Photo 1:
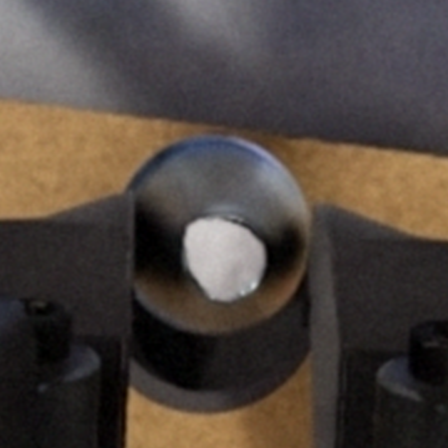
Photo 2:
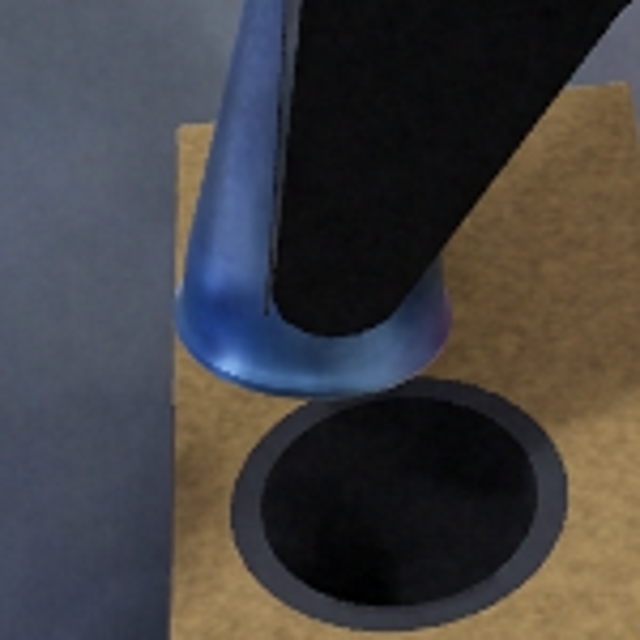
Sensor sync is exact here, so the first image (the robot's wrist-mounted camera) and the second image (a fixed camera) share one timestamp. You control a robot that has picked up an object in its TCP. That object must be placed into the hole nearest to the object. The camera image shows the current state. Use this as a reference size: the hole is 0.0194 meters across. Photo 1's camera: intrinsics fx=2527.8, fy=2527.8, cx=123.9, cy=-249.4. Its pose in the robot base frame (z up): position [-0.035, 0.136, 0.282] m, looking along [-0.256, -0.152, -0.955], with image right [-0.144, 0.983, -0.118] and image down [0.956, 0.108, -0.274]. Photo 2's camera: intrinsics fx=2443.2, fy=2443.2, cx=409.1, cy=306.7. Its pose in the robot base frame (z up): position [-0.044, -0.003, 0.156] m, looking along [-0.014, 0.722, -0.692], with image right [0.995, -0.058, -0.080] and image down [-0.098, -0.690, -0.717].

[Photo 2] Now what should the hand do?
Tilt the object's tail end 8° to the left and 8° toward the viewer, pivoting on its leading end. Move the object 4.1 mm to the right and 1.9 mm toward the viewer. Then slide it straight in.
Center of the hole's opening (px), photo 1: (204, 290)
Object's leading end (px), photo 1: (212, 234)
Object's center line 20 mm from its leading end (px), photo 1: (220, 249)
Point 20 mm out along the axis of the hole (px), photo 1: (185, 274)
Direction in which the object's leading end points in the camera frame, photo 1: [0.00, 0.13, 0.99]
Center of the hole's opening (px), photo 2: (398, 497)
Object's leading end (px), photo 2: (312, 316)
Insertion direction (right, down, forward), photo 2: [0.08, 0.72, 0.69]
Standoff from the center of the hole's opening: 16.8 mm
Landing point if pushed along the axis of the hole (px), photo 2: (338, 486)
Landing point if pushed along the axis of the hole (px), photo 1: (226, 249)
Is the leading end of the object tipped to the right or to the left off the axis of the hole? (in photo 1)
Left
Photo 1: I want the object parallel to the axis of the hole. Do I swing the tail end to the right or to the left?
Left
